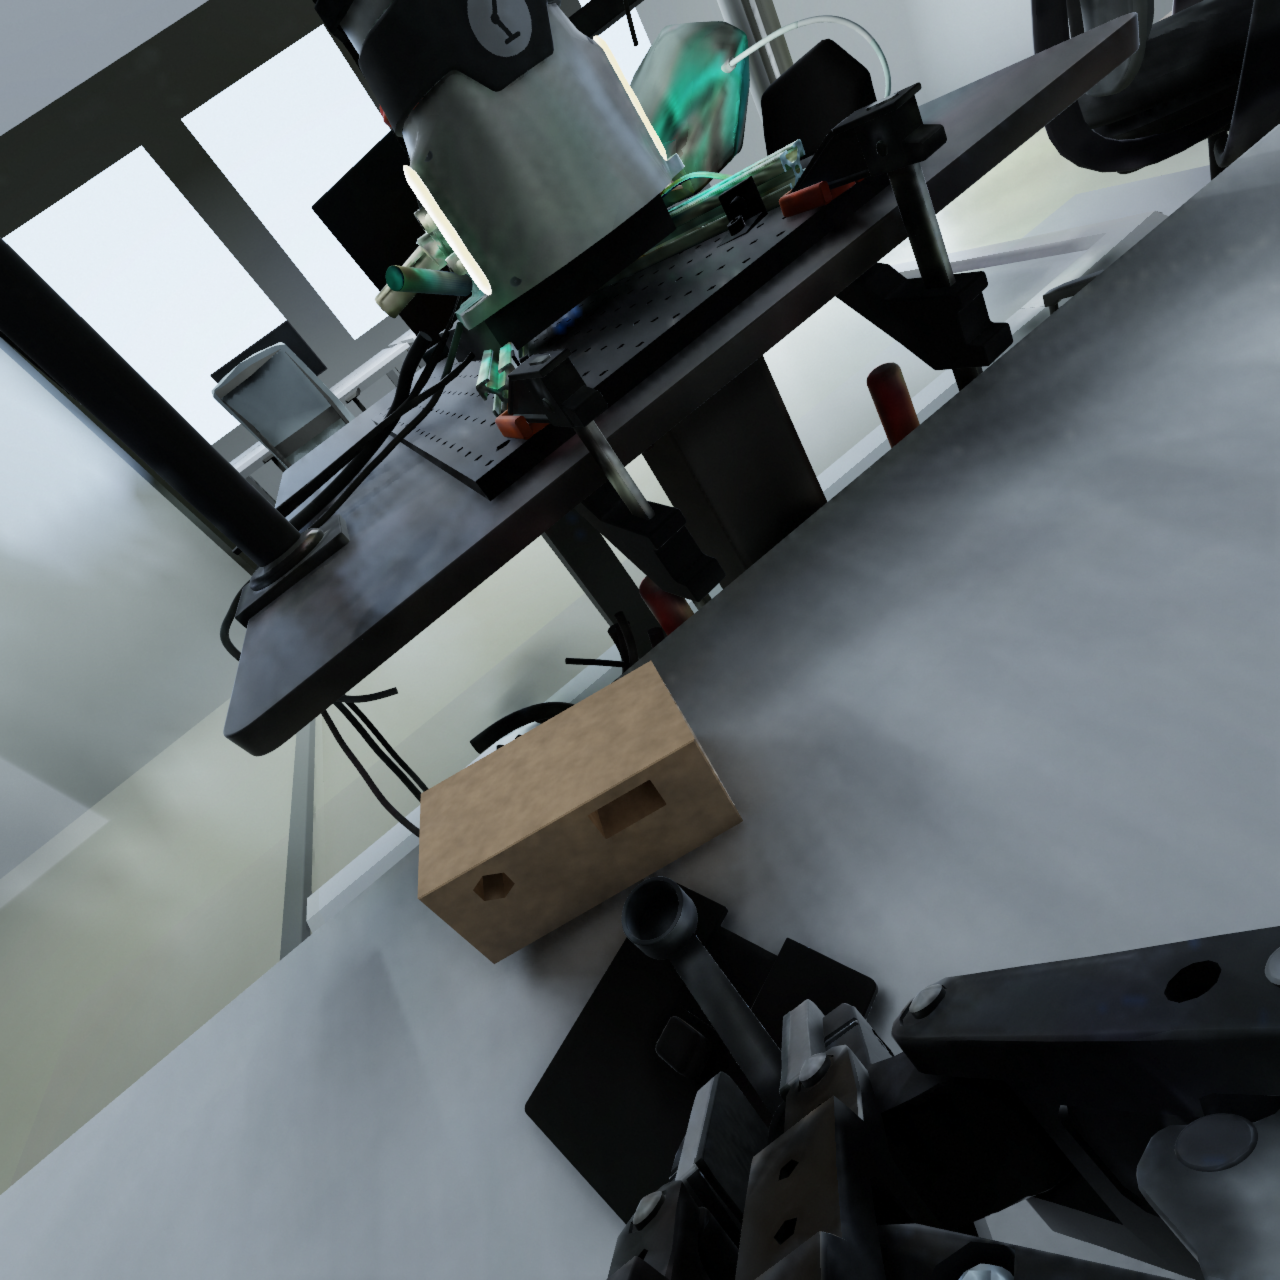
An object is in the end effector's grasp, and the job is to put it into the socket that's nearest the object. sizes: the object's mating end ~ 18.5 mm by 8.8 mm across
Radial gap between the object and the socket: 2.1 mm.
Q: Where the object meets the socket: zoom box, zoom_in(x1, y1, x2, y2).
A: zoom_in(520, 710, 1020, 1210)
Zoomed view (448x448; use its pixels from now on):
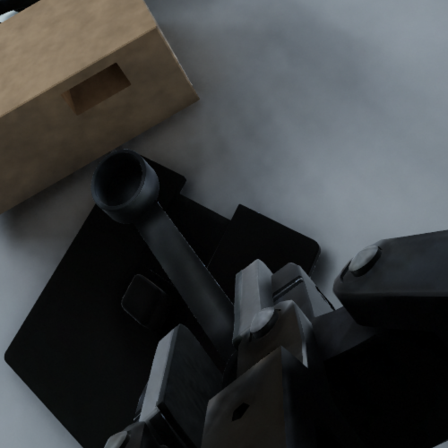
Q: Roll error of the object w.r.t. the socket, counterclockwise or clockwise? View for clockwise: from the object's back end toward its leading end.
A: Counterclockwise
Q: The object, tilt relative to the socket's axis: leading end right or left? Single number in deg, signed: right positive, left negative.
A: -13
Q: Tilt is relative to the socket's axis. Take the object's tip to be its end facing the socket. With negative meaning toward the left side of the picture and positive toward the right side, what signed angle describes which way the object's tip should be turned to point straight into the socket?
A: +13°
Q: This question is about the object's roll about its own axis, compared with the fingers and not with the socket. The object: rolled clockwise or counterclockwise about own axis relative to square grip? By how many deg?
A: Clockwise, 5°
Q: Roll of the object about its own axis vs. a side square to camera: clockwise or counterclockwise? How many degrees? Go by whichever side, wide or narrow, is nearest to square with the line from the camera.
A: Counterclockwise, 6°
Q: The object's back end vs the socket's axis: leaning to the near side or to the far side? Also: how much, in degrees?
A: Near side, 4°
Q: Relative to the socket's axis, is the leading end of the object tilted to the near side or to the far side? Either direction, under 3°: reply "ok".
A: Far side
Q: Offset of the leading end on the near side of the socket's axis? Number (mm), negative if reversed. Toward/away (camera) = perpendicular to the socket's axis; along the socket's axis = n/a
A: -1
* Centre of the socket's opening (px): [96, 89]
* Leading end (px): [110, 165]
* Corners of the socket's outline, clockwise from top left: [59, 94], [116, 62], [131, 84], [77, 116]
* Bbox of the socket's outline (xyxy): [59, 62, 131, 116]
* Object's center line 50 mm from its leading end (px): [205, 298]
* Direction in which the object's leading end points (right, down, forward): [-0.45, -0.32, 0.83]
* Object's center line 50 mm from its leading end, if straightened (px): [165, 330]
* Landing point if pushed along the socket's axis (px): [86, 94]
